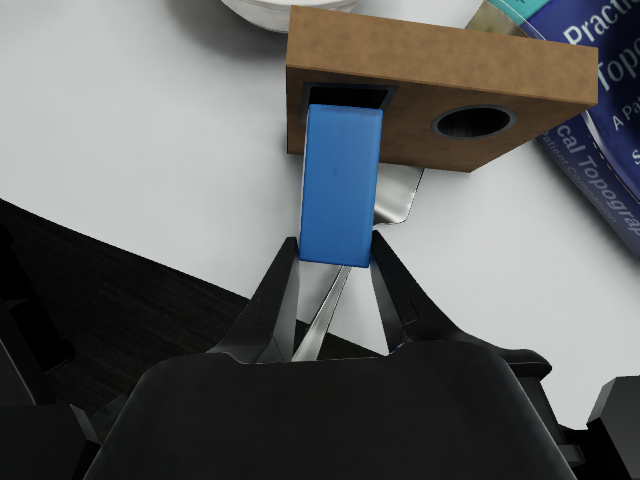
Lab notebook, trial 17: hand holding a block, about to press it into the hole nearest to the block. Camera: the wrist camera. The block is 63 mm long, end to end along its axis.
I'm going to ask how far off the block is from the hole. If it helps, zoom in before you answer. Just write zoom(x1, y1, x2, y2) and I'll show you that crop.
zoom(160, 20, 430, 290)
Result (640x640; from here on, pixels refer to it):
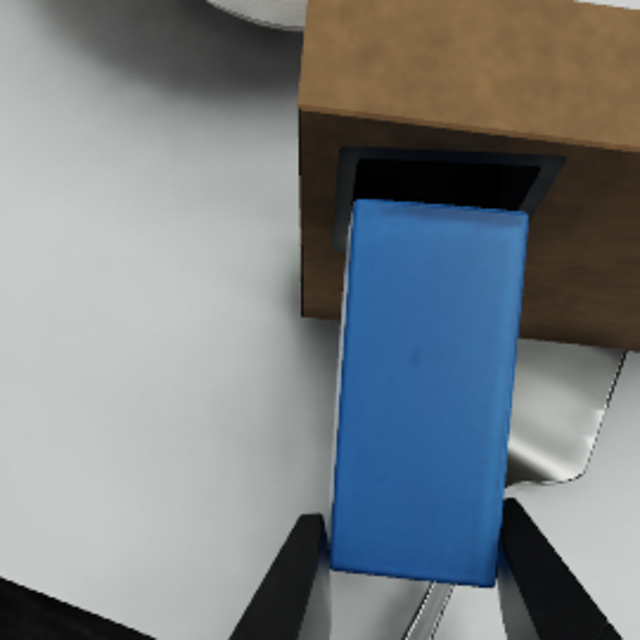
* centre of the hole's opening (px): [433, 210]
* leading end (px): [428, 225]
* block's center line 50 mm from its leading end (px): [405, 496]
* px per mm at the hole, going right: 5.3
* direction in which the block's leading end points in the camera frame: [0.08, -0.99, -0.11]
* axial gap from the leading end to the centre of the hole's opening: 4.4 mm
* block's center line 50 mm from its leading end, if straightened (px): [408, 494]
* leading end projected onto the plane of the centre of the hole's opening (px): [430, 202]
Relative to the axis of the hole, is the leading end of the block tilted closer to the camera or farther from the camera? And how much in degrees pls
closer, 11°
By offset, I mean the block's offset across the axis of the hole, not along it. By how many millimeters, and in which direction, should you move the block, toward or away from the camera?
3.0 mm away from the camera
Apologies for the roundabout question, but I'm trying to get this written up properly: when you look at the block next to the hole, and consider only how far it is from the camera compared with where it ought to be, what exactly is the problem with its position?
It's too close to the camera
